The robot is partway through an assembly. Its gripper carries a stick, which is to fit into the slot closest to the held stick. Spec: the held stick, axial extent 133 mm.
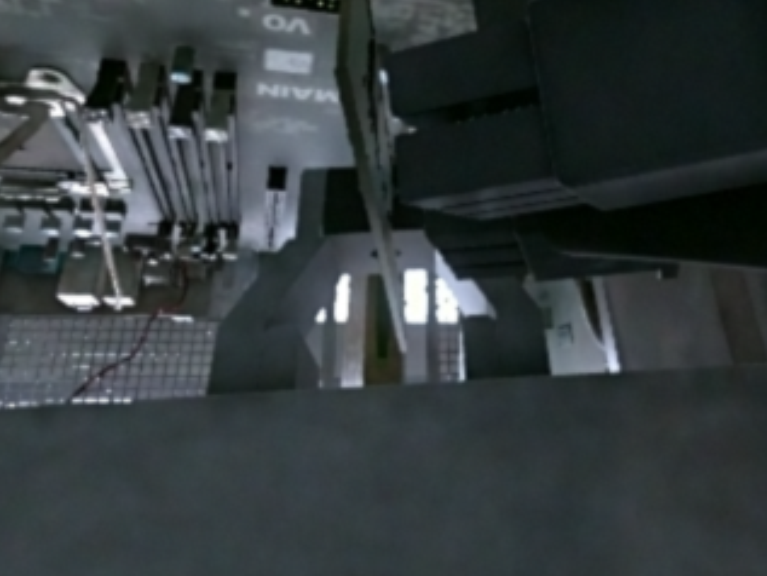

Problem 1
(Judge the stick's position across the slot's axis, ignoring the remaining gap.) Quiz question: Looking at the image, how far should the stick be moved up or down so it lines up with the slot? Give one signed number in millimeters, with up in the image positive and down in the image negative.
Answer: +2.8 mm
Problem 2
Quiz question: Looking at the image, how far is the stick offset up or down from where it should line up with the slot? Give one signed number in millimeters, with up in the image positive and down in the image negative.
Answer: -2.8 mm
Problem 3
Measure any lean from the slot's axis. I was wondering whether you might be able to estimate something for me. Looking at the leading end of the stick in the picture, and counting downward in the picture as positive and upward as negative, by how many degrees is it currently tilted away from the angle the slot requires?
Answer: +7°
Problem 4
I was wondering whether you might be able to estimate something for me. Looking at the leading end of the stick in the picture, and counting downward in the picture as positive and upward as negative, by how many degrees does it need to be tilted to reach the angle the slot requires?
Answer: -7°
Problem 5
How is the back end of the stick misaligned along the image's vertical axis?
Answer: Tilted up
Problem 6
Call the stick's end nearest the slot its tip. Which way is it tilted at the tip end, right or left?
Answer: right
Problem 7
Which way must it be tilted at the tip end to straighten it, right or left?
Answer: left
